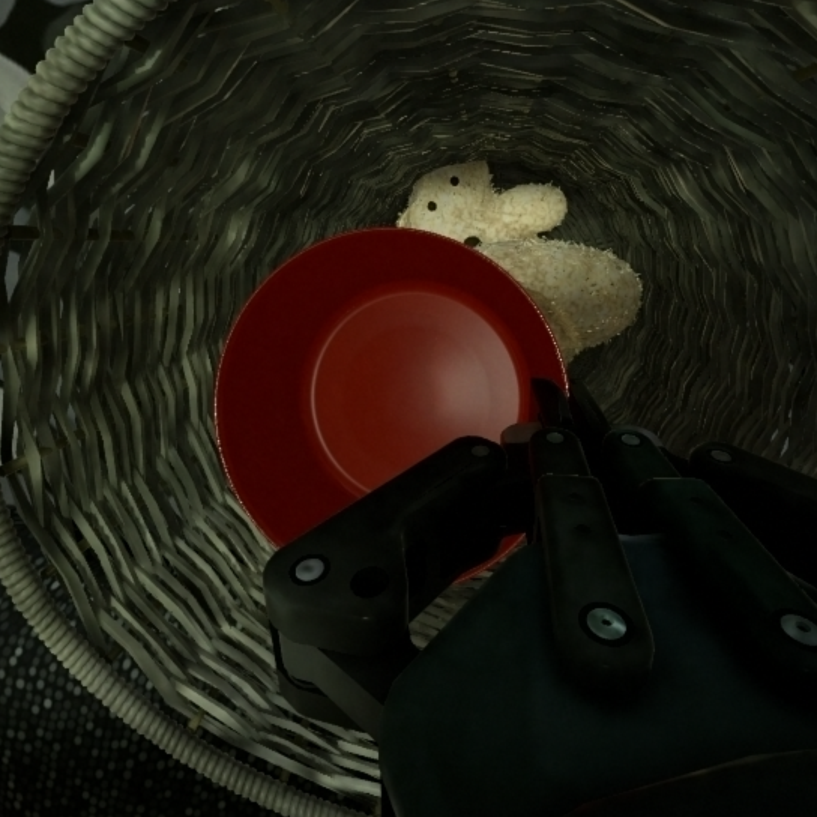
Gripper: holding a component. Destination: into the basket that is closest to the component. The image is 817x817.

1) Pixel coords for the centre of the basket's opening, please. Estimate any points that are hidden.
[493, 378]
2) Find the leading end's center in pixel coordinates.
[413, 398]
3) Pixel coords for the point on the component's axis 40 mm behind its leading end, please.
[388, 408]
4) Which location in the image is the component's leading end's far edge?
[420, 511]
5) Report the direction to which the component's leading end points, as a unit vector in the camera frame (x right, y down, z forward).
[0.16, -0.01, 0.99]
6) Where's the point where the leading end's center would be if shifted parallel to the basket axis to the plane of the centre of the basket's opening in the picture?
[415, 380]
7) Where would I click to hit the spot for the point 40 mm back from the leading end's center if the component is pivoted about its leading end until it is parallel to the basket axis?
[409, 442]
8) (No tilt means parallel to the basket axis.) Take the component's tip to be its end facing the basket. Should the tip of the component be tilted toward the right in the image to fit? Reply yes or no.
no
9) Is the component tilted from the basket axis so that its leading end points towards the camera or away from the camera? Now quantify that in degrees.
Away, 18 degrees
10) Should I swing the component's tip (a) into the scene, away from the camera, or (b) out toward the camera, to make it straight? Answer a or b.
b
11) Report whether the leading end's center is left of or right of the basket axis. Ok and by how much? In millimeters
Left, 35 mm
